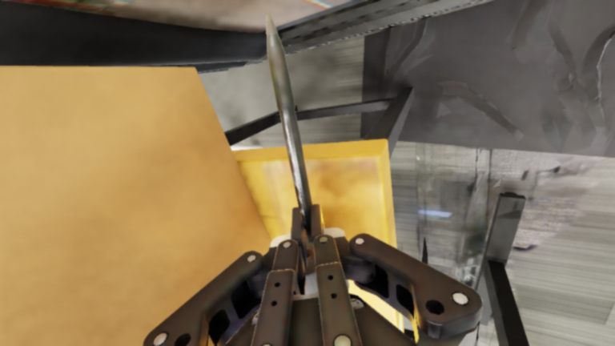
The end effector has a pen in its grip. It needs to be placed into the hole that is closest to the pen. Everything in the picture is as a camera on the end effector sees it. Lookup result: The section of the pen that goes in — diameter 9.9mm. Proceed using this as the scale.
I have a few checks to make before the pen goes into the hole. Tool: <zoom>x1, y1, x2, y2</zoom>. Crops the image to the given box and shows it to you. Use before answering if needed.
<zoom>270, 200, 370, 300</zoom>
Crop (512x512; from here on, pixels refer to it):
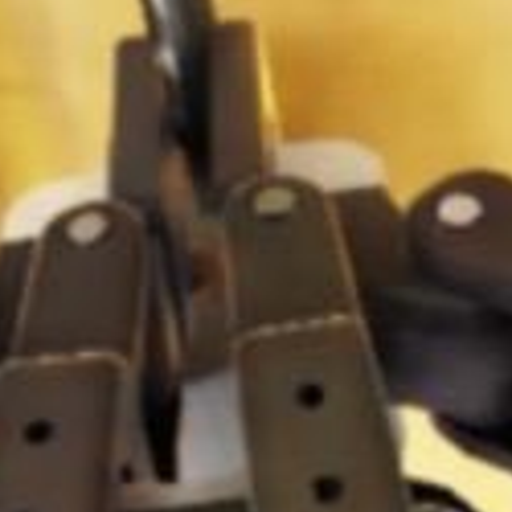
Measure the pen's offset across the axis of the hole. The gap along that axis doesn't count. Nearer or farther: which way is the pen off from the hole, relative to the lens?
Nearer
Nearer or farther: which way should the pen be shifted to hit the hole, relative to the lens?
Farther
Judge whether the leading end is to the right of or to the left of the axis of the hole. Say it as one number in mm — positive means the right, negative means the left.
8
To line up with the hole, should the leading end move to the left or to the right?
Left
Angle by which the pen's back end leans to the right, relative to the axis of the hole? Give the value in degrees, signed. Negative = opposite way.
8
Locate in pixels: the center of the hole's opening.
[182, 274]
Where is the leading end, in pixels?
[217, 204]
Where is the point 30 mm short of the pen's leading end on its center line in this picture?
[180, 16]
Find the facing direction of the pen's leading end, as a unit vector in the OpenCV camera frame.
[0.17, 0.93, 0.33]
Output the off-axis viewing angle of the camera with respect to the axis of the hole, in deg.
57°
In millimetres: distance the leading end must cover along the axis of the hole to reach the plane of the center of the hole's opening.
11 mm
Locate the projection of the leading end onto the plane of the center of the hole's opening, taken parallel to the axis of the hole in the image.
[242, 269]
